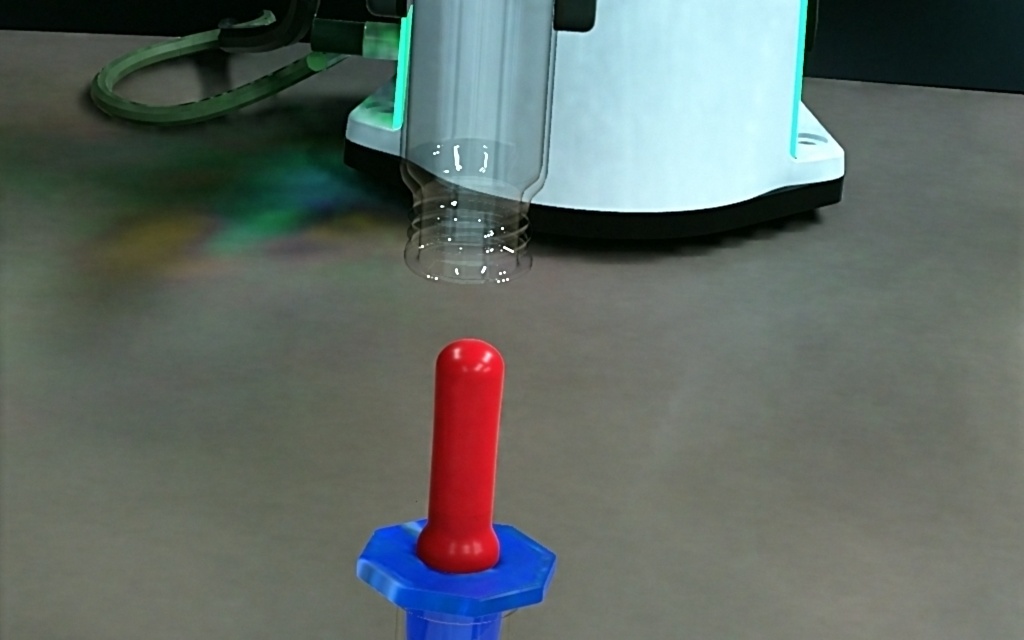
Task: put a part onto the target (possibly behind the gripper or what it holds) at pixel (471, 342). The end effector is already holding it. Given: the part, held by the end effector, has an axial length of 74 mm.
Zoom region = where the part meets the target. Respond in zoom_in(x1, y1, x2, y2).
zoom_in(360, 60, 690, 390)
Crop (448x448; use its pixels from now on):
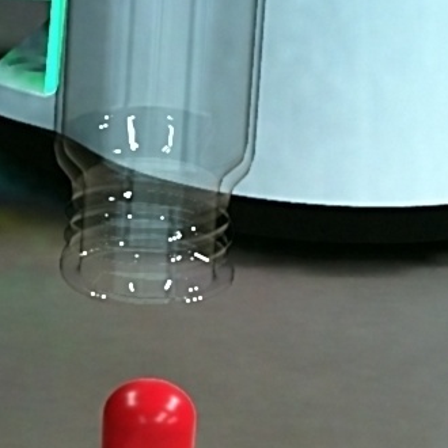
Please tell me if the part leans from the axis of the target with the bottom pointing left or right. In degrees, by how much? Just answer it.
0°
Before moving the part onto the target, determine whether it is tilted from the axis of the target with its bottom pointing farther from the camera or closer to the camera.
farther
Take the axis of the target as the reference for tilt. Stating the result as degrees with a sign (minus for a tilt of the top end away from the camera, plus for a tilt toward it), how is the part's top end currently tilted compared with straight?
+3°
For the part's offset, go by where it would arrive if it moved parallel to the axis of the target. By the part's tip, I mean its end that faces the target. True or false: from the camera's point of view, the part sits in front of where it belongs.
True
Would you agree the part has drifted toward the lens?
Yes
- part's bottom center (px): [146, 279]
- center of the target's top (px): [151, 383]
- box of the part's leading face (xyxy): [59, 246, 232, 312]
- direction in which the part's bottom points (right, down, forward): [-0.06, 0.92, 0.39]
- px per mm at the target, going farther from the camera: 2.5
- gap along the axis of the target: 15.9 mm
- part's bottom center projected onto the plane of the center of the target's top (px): [139, 389]
